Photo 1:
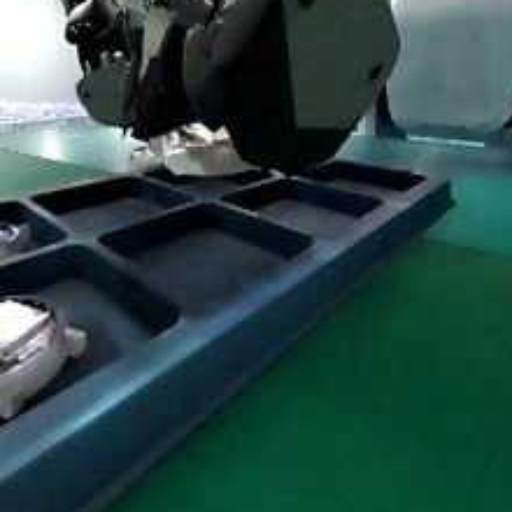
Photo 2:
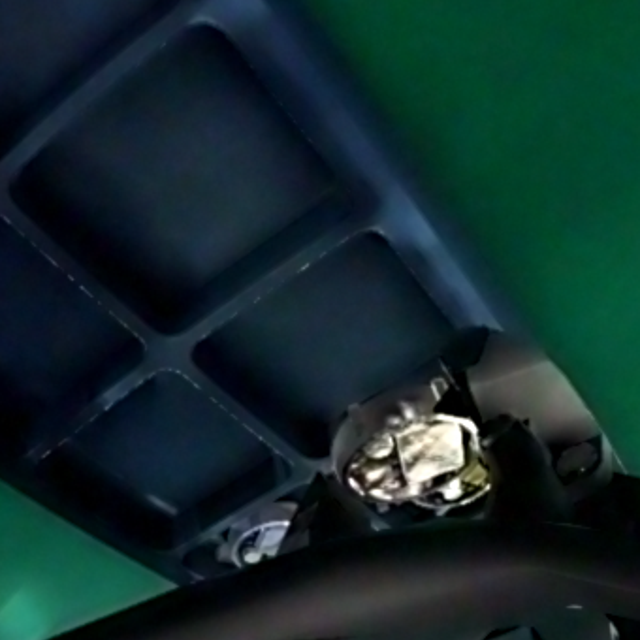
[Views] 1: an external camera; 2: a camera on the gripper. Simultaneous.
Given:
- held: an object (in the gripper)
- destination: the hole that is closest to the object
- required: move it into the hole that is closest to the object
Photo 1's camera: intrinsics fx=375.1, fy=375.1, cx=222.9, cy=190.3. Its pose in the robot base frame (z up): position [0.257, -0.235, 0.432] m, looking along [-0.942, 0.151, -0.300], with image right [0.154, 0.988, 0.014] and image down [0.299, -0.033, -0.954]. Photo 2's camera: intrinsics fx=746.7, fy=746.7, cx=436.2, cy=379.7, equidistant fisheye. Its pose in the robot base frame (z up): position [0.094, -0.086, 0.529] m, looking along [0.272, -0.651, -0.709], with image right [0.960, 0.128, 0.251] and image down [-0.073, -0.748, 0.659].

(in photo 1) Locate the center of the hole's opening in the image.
[206, 238]
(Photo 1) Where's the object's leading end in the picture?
[221, 158]
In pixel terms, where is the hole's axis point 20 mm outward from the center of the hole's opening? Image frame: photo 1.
[206, 189]
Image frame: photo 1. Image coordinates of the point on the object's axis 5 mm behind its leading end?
[220, 144]
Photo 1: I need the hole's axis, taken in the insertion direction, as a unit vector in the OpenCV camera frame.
[-0.01, 0.95, 0.30]
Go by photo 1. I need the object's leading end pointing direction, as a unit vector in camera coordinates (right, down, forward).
[0.10, 0.92, 0.39]
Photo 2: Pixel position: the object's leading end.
[401, 430]
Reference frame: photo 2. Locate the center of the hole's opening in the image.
[339, 358]
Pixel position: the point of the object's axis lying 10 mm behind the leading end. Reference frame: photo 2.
[413, 463]
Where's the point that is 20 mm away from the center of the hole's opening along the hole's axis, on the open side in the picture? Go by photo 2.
[351, 407]
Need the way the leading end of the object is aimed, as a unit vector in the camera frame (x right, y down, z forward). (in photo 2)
[-0.31, -0.74, 0.60]
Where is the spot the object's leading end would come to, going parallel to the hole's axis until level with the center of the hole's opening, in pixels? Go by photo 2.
[375, 345]
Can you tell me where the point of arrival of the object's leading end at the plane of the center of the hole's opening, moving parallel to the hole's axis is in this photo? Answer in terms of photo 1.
[220, 250]
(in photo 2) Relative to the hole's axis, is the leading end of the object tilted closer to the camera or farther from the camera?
closer
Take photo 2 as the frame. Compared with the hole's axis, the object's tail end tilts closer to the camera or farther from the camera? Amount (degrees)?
farther, 8.2 deg
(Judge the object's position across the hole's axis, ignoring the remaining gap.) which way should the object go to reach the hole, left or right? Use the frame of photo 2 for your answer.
left
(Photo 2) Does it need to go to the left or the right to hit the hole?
left
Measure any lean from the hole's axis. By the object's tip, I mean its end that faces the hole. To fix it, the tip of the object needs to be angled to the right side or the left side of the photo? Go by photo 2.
It needs to be angled to the right side.
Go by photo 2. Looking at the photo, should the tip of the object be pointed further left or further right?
It should be pointed further right.
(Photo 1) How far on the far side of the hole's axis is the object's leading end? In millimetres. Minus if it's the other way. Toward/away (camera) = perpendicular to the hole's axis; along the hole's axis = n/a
-9.5
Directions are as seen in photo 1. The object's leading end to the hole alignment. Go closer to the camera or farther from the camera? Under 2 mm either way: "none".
farther
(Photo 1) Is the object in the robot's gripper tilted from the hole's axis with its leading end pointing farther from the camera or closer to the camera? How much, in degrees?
farther, 5.5 deg
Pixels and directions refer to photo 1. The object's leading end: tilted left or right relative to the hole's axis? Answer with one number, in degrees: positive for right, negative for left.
+6.6
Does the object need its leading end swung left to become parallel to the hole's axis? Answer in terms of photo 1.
yes
